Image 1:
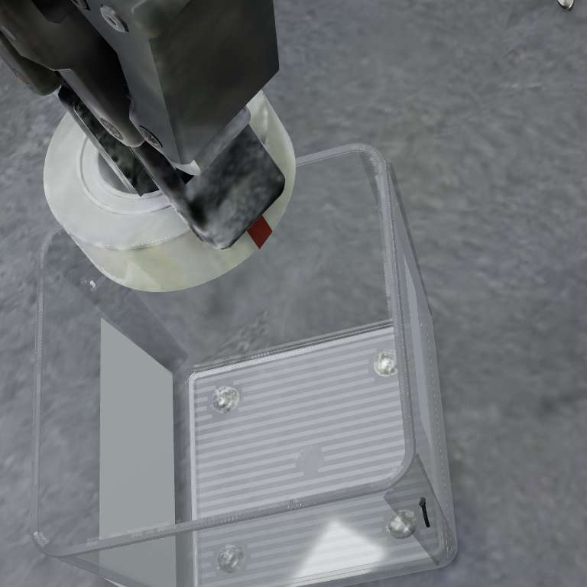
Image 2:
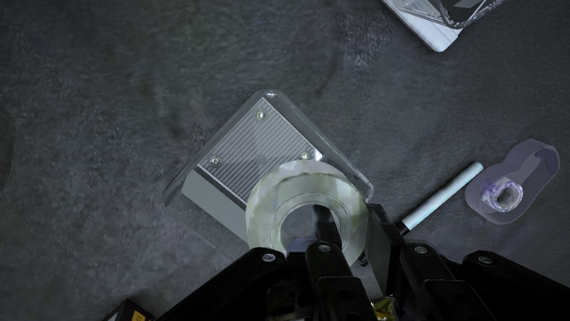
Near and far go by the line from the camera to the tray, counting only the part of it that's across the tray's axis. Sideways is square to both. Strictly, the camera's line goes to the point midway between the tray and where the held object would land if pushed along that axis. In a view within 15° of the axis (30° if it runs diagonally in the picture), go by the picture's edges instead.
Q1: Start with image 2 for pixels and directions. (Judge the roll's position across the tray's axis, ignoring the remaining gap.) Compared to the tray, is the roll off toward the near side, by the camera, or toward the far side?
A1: Toward the near side, 13 mm.
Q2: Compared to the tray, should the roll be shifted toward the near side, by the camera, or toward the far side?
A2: Toward the far side, 13 mm.
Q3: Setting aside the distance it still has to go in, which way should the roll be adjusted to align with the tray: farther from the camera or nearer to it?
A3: Farther
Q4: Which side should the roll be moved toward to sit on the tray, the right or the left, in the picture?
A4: left
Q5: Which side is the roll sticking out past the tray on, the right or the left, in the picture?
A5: right
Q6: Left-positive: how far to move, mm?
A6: 13 mm
